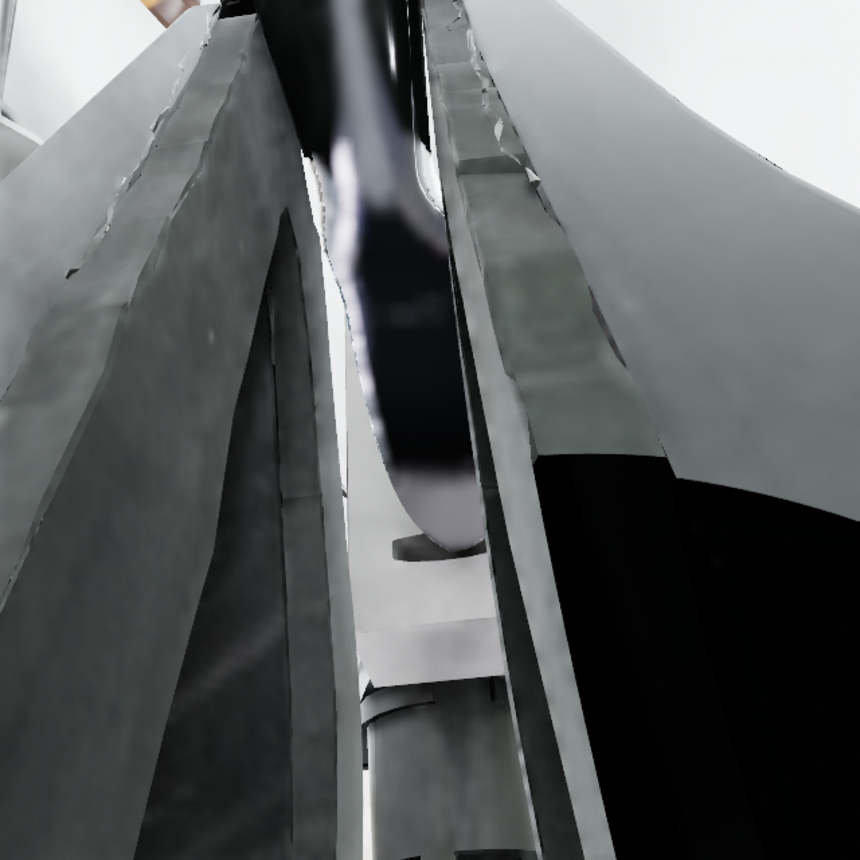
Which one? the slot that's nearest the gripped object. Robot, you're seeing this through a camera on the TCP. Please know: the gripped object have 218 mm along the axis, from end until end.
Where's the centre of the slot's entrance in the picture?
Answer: (445, 544)
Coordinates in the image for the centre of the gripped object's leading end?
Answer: (458, 549)
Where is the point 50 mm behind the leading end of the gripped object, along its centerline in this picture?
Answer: (444, 456)
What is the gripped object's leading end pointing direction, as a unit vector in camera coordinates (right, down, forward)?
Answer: [0.07, 0.39, 0.92]
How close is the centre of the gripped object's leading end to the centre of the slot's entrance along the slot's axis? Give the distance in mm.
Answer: 0 mm
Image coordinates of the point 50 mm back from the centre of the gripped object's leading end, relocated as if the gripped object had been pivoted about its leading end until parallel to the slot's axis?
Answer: (434, 398)
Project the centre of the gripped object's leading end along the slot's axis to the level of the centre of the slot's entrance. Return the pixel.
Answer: (458, 550)
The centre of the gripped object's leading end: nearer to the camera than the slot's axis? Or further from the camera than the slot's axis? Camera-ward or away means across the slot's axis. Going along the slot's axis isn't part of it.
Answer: nearer
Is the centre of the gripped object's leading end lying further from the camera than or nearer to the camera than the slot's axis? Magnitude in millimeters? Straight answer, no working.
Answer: nearer, 2 mm
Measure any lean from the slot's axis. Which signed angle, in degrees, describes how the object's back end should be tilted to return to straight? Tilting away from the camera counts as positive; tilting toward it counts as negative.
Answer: +11°
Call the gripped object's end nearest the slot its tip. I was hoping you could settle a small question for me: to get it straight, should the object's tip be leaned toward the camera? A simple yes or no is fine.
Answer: Yes
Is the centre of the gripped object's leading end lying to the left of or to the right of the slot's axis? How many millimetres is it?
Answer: right, 2 mm
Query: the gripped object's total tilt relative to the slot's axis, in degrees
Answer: 11°
